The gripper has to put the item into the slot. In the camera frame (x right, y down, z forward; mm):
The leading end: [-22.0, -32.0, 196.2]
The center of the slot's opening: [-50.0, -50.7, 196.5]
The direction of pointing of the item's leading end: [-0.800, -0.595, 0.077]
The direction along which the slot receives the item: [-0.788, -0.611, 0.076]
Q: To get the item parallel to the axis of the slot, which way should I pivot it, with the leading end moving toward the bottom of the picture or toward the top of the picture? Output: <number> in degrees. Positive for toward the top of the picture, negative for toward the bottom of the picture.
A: 1.2
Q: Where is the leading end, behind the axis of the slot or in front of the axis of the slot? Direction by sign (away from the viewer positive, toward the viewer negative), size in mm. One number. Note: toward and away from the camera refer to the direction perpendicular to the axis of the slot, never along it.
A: 2.3
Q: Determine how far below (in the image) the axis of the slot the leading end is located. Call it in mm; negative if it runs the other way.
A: -2.3
